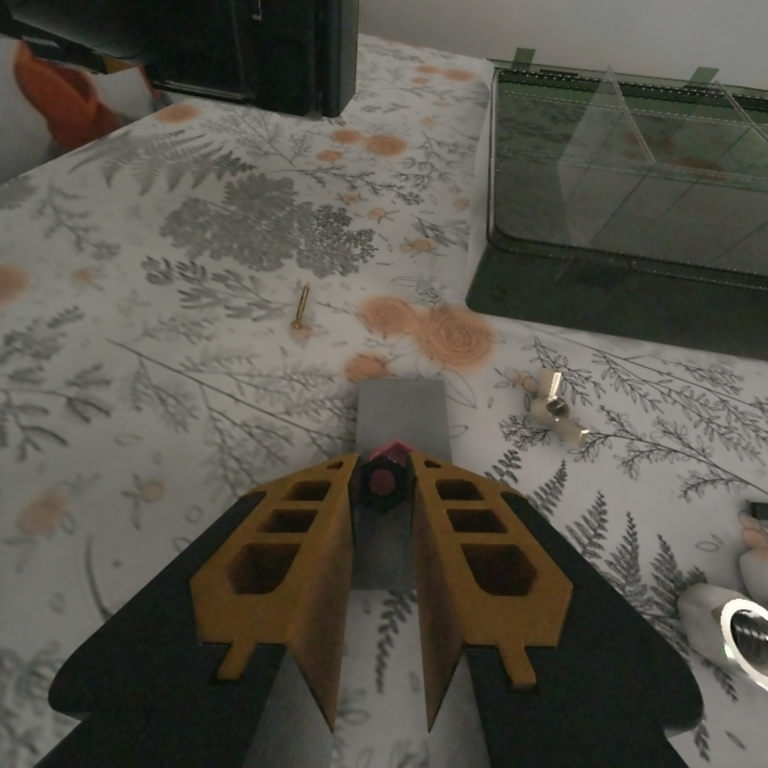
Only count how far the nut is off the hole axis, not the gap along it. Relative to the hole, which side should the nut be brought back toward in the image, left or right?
Right
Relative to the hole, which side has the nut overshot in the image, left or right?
Left
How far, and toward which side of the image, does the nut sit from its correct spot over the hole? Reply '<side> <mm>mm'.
left 6mm
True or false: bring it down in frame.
False
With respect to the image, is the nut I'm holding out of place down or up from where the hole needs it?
down
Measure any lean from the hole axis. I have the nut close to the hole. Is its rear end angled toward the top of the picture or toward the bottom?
Bottom
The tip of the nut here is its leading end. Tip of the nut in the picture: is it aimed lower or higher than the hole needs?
higher
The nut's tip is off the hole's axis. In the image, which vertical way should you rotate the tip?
Down
